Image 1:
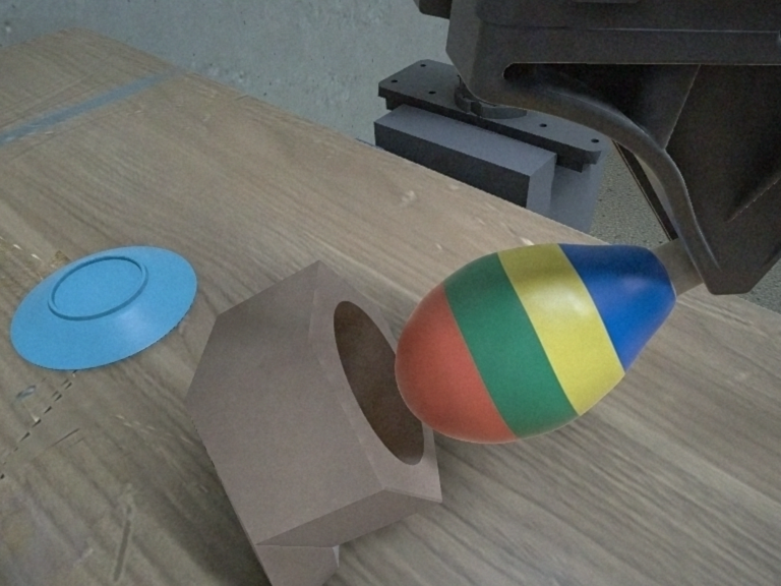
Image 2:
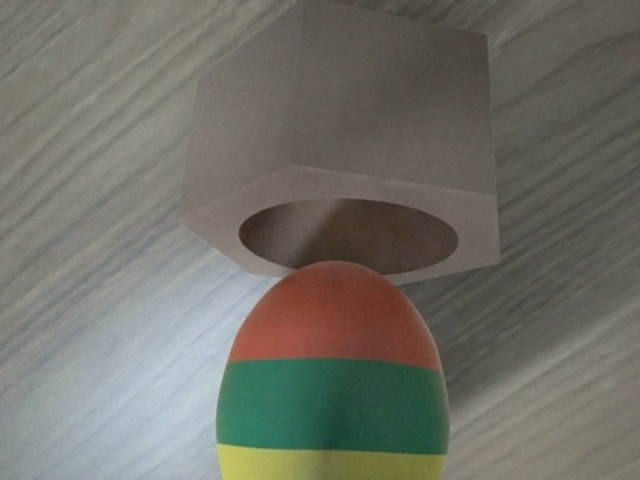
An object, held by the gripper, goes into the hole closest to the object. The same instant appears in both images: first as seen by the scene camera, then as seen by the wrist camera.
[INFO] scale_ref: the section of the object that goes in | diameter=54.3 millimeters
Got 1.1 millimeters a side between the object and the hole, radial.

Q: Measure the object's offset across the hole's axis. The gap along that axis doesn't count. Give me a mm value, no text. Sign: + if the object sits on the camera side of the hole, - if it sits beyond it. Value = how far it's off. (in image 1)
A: -5
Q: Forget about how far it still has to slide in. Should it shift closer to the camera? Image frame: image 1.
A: Yes
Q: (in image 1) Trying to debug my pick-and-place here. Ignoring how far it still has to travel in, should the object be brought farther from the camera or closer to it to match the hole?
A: Closer
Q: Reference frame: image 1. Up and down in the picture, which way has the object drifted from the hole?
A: Down
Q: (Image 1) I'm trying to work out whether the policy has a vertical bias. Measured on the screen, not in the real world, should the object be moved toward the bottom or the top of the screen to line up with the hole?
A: Top
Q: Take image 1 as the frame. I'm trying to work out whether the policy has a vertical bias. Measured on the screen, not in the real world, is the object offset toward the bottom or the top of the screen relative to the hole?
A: Bottom
